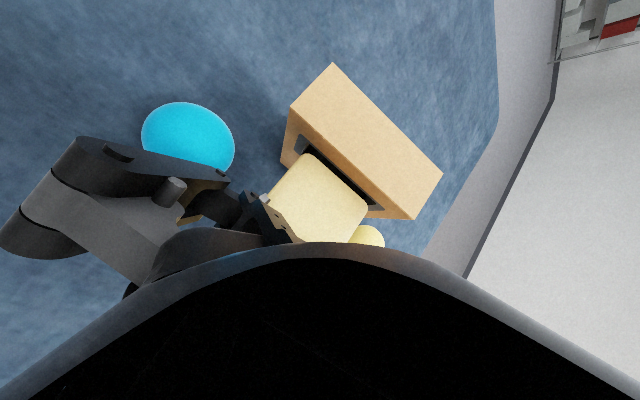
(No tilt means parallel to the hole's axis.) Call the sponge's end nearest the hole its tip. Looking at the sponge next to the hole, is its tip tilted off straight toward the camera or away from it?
Its tip is tilted off away from the camera.
